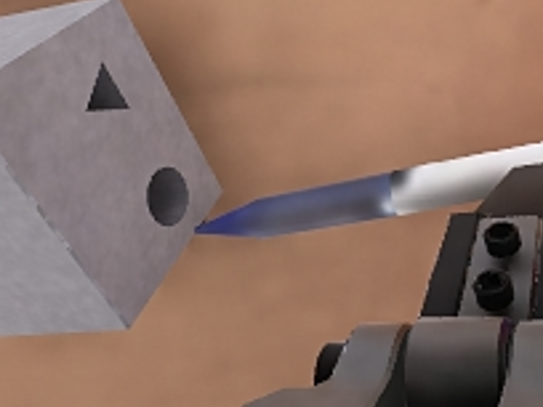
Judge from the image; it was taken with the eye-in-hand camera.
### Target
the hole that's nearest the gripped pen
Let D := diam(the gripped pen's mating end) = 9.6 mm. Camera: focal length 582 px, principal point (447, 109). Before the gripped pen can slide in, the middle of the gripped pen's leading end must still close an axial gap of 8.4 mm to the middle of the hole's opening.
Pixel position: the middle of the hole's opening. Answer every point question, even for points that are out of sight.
(168, 196)
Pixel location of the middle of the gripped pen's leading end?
(195, 230)
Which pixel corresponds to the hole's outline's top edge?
(167, 166)
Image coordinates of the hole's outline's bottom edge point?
(169, 226)
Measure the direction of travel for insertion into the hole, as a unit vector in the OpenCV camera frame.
[-0.97, 0.13, 0.22]
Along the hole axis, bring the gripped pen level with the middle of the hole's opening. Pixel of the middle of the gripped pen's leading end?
(164, 233)
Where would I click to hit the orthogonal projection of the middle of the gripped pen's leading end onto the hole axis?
(199, 193)
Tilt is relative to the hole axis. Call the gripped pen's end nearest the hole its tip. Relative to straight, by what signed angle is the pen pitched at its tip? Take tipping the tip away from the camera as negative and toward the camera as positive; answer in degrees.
+7°
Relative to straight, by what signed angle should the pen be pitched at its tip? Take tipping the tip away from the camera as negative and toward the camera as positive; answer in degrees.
-7°
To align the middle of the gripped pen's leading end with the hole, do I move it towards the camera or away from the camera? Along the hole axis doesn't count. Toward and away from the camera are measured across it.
away
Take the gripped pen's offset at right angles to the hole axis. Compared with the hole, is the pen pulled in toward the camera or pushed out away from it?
Pulled in
